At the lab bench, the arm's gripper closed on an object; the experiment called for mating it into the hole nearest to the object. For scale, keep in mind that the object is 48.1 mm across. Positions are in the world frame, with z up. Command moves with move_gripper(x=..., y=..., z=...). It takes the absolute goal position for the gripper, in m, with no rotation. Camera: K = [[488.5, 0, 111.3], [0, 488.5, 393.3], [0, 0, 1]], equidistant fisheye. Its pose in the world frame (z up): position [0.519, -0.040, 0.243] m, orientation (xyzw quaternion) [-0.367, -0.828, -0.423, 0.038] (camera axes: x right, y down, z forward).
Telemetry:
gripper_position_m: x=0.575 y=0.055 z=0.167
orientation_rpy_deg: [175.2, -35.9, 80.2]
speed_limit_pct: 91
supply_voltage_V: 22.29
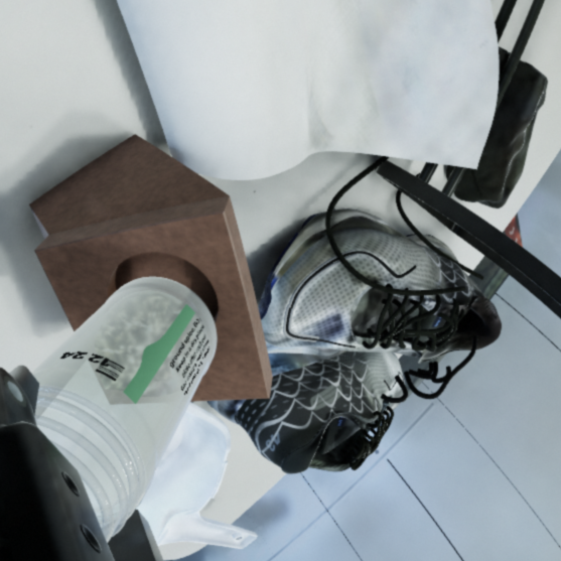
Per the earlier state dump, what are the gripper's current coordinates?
x=0.575 y=0.055 z=0.167
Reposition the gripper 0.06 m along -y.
move_gripper(x=0.575, y=-0.005, z=0.167)
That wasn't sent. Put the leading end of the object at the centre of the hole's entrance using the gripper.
move_gripper(x=0.568, y=0.060, z=0.151)
